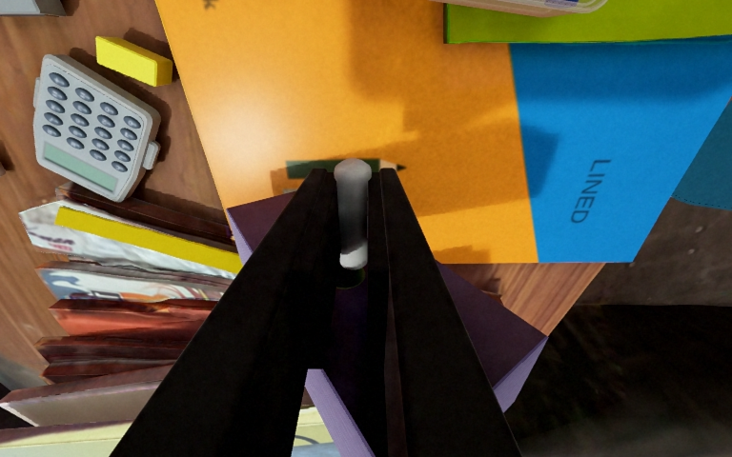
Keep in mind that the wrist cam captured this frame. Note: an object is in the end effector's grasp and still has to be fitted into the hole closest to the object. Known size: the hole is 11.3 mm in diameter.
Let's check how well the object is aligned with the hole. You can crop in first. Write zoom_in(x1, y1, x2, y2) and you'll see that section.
zoom_in(290, 160, 440, 310)
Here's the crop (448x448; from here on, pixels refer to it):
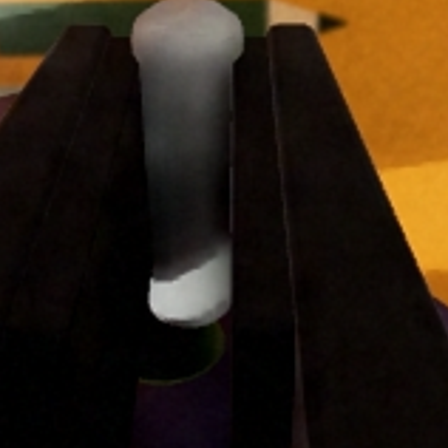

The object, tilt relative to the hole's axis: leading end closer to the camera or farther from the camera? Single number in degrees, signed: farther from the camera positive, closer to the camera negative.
2

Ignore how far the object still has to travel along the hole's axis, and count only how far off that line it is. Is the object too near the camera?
No

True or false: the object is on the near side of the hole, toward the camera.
False

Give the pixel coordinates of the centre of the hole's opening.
(164, 341)

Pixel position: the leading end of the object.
(190, 310)

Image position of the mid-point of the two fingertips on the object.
(191, 147)

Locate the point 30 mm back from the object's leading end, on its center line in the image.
(188, 30)

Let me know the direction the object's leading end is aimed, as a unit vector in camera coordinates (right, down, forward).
[-0.02, 0.84, 0.55]

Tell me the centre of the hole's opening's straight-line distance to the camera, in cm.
8.7 cm

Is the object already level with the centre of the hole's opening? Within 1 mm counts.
no

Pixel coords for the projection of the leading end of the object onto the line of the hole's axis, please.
(163, 320)

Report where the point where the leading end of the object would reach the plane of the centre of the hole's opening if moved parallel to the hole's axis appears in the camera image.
(191, 331)

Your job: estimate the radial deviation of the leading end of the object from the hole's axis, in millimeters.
3 mm
